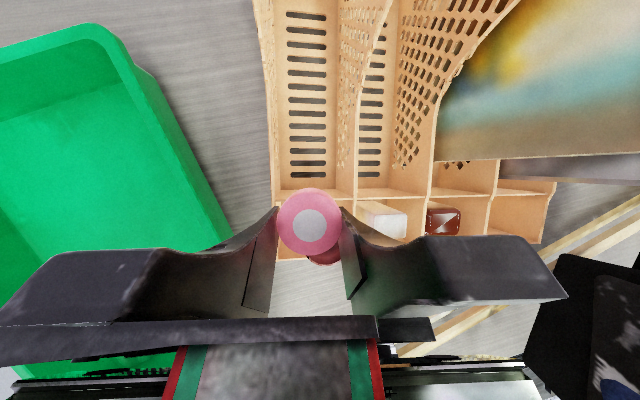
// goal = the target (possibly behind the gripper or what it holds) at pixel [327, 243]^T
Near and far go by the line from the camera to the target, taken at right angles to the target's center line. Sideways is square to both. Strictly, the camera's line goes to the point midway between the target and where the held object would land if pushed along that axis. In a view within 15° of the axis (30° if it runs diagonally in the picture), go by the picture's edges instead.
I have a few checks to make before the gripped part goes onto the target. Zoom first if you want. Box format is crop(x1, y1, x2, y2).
crop(220, 90, 410, 280)
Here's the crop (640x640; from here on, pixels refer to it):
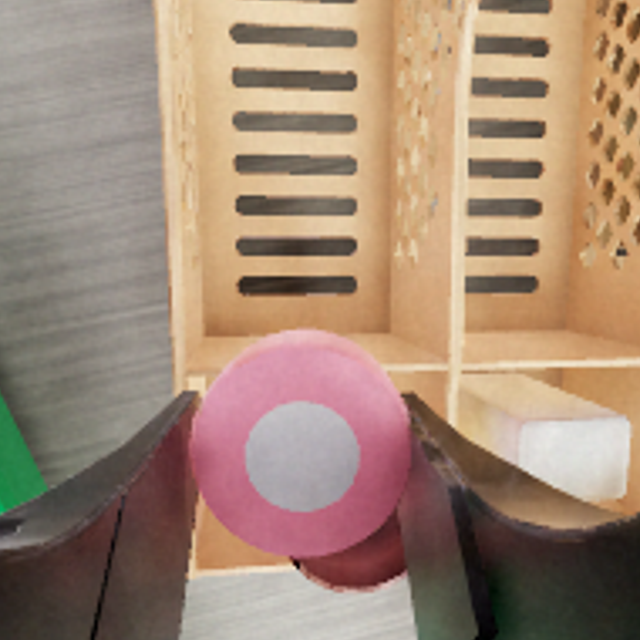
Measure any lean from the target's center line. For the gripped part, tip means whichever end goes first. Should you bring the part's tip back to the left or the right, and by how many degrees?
The left, 6°
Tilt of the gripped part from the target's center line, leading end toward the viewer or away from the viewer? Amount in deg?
2° away
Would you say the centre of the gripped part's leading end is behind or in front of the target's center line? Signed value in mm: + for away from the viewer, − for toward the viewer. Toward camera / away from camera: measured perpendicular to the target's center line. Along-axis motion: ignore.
-29.6
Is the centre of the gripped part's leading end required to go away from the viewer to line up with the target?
yes
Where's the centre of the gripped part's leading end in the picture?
(305, 425)
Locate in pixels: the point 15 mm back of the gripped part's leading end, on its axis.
(303, 443)
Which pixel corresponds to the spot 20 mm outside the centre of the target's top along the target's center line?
(377, 553)
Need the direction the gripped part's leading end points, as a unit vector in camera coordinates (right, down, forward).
[-0.03, -0.16, 0.99]
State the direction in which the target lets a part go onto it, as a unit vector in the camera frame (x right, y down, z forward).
[-0.14, -0.16, 0.98]
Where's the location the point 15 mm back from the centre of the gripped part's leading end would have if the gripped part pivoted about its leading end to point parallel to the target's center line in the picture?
(311, 443)
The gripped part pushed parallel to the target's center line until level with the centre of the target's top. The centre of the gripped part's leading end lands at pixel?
(302, 418)
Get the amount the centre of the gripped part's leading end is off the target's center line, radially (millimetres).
29.9
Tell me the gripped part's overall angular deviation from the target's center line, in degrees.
6
